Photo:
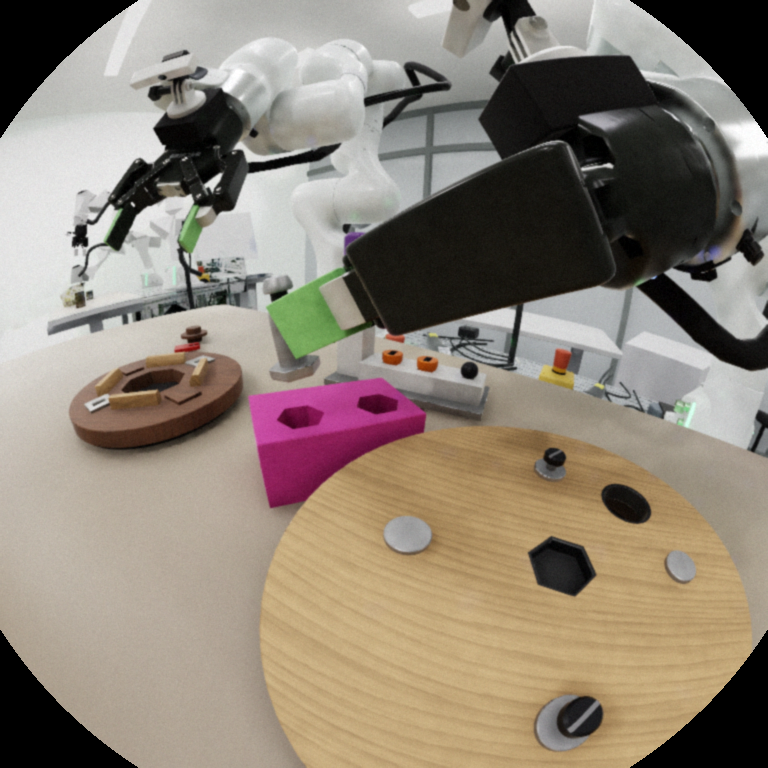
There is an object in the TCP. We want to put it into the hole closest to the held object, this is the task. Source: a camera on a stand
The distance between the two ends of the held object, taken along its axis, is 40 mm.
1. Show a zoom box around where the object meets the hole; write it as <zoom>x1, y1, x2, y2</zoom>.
<zoom>180, 220, 450, 490</zoom>
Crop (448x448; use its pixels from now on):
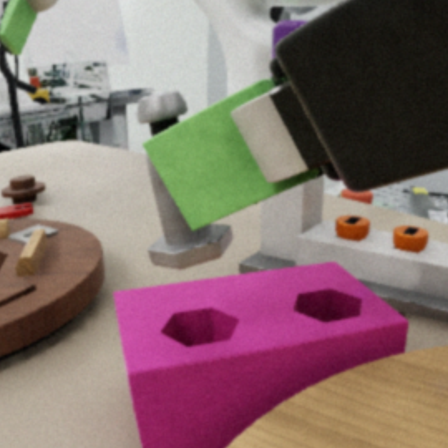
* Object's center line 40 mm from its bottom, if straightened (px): (189, 91)
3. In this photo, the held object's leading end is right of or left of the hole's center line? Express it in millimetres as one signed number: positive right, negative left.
-0.6
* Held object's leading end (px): (193, 254)
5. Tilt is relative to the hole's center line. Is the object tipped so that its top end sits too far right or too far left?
left
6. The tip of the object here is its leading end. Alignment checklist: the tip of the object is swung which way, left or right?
right
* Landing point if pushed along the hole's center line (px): (199, 336)
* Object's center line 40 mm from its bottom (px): (158, 95)
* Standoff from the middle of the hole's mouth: 23.4 mm
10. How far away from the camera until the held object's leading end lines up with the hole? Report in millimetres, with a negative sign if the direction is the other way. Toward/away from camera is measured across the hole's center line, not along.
5.7
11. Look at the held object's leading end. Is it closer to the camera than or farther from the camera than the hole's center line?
Closer
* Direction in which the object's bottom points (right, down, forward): [0.14, 0.91, 0.39]
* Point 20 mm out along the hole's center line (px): (196, 258)
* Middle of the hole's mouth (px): (200, 325)
